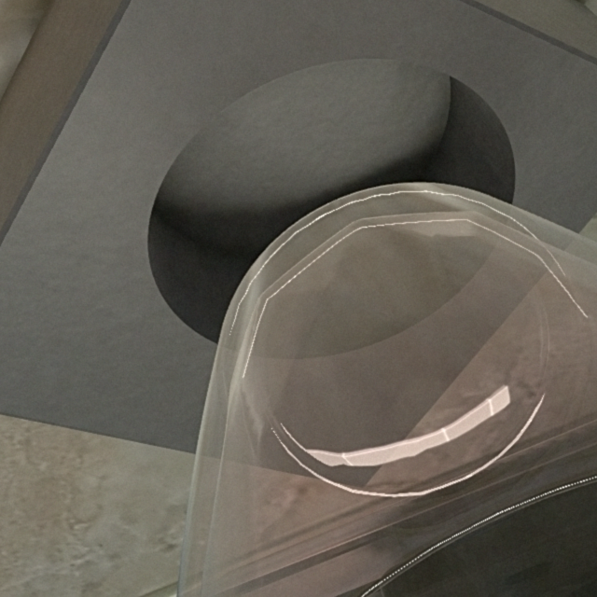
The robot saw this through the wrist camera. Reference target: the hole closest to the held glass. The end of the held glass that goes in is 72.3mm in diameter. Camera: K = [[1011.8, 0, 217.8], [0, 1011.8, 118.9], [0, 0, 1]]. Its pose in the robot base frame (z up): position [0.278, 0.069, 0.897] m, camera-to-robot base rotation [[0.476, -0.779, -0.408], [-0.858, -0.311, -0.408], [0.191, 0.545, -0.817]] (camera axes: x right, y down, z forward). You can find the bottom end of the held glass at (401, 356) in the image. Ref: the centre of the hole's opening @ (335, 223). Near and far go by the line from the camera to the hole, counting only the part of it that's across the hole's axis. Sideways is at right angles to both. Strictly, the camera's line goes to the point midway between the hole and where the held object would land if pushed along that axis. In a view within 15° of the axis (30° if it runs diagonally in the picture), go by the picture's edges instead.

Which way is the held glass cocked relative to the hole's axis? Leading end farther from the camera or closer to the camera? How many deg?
20 degrees farther

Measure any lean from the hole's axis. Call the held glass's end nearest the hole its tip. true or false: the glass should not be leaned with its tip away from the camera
true

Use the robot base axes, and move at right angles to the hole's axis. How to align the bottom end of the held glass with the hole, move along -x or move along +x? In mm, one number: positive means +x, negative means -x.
-1.0

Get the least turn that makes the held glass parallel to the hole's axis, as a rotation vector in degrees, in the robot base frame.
[15, -14, 0]

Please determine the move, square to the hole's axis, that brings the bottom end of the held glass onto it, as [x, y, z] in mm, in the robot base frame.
[-1.0, 0.1, 0.0]

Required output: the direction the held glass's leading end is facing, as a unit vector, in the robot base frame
[-0.23, -0.25, -0.94]

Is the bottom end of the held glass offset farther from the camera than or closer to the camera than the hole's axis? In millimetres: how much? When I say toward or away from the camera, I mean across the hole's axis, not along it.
0.5 mm closer

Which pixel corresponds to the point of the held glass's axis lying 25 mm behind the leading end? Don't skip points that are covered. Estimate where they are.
(445, 441)

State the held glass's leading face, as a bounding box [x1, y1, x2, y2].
[217, 180, 582, 516]

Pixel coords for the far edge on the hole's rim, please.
(388, 338)

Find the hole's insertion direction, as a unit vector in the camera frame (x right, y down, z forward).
[-0.19, -0.54, 0.82]

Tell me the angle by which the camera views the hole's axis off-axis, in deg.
43

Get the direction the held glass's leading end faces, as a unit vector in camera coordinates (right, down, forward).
[-0.07, -0.25, 0.97]

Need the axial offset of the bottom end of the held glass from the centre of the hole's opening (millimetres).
36.1

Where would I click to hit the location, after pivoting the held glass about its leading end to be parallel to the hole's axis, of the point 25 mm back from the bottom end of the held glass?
(460, 483)

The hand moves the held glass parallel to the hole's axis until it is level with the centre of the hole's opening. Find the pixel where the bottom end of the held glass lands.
(339, 219)

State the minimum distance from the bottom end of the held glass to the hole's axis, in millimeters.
1.0
